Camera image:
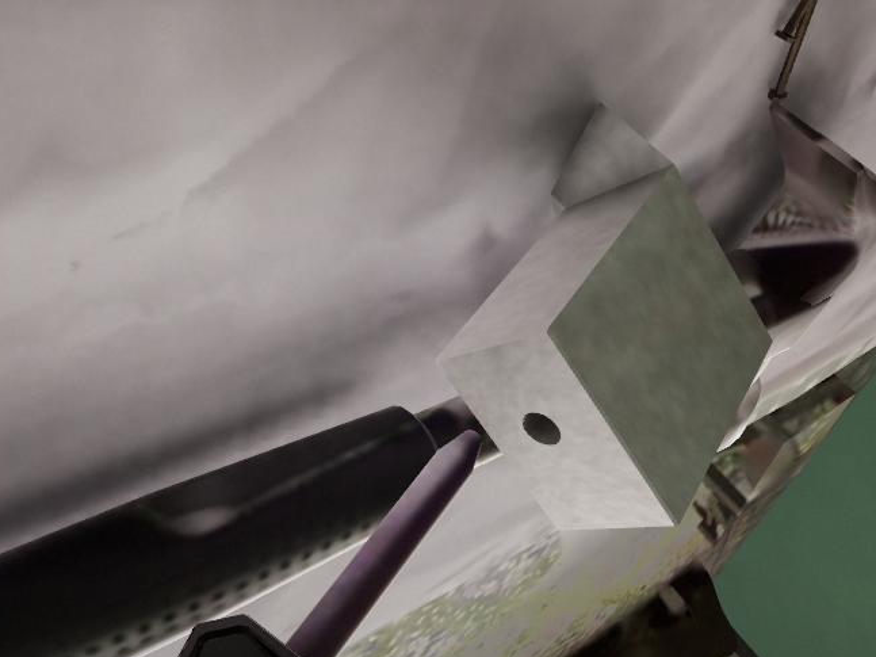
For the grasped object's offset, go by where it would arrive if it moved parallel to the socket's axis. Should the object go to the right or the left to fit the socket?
It should go to the right.

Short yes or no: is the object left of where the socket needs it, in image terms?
Yes
